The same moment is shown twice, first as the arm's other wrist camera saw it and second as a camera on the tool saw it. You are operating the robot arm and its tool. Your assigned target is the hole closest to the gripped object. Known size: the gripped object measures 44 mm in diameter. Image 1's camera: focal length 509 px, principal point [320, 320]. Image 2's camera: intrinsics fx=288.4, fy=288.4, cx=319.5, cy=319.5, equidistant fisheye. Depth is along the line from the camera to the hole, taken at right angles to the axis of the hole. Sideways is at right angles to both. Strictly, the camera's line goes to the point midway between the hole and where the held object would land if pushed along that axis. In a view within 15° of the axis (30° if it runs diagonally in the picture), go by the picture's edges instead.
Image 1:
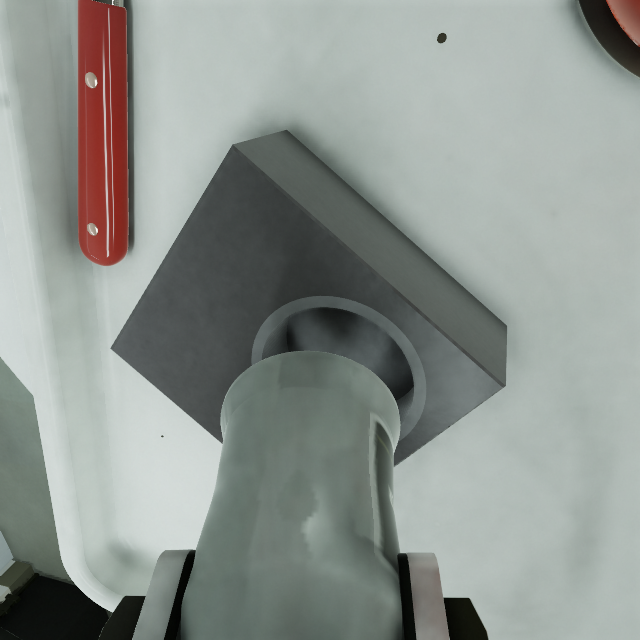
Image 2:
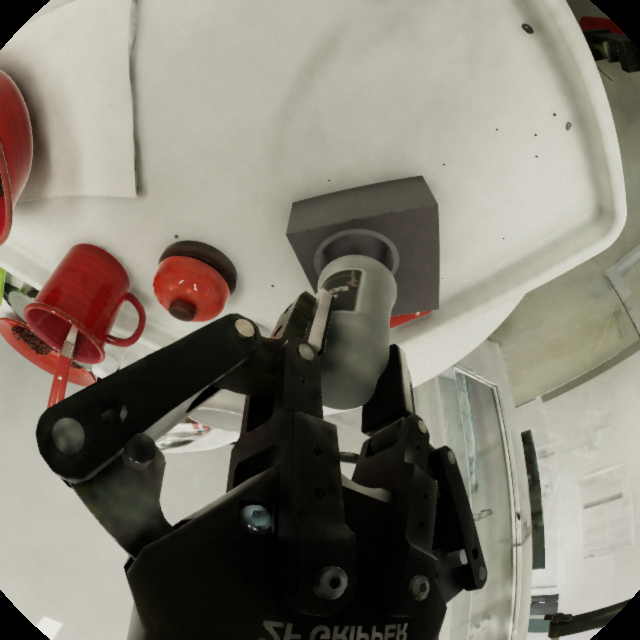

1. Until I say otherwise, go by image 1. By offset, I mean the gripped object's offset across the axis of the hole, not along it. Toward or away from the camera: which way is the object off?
Toward the camera
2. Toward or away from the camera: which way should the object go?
Away from the camera
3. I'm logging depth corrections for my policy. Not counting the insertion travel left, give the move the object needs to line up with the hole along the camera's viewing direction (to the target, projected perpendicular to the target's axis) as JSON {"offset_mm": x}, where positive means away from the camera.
{"offset_mm": 0.7}
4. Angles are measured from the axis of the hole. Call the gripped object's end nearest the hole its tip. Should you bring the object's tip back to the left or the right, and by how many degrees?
The right, 17°
